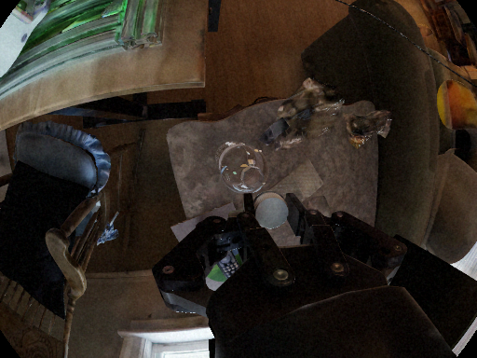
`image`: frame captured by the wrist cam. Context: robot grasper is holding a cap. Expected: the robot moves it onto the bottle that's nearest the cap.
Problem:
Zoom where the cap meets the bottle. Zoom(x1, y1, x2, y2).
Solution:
zoom(200, 150, 300, 250)
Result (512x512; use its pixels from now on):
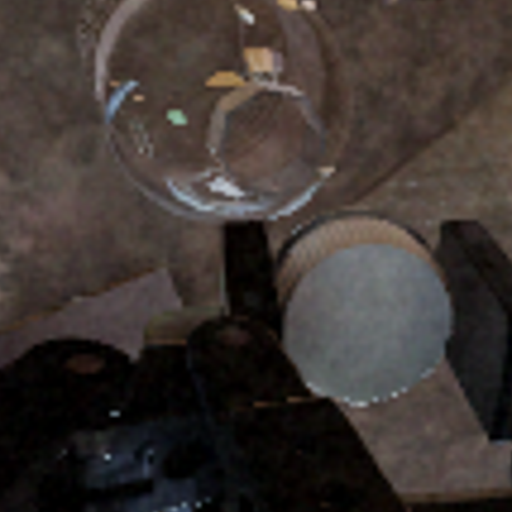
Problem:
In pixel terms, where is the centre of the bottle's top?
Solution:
[273, 144]
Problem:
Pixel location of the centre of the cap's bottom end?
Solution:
[352, 293]
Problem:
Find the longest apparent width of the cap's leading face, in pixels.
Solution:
178
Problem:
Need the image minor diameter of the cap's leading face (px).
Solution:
164
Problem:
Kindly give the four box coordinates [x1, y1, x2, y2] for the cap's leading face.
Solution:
[264, 206, 438, 374]
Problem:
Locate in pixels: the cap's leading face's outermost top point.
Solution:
[356, 206]
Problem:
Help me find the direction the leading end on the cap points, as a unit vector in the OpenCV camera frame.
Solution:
[-0.02, -0.19, 0.98]
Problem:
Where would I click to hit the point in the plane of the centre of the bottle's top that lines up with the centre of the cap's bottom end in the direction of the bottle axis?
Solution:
[284, 212]
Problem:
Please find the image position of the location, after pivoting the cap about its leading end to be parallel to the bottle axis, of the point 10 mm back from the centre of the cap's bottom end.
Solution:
[371, 315]
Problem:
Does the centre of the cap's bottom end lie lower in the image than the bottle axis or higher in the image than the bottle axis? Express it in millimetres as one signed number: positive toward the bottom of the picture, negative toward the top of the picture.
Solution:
+15.1
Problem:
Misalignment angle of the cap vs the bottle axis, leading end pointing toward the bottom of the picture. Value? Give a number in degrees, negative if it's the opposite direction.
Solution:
+3
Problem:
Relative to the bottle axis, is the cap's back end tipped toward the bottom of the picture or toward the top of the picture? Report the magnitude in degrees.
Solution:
3° up
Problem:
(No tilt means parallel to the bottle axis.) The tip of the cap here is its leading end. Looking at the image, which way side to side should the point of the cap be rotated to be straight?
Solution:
Left
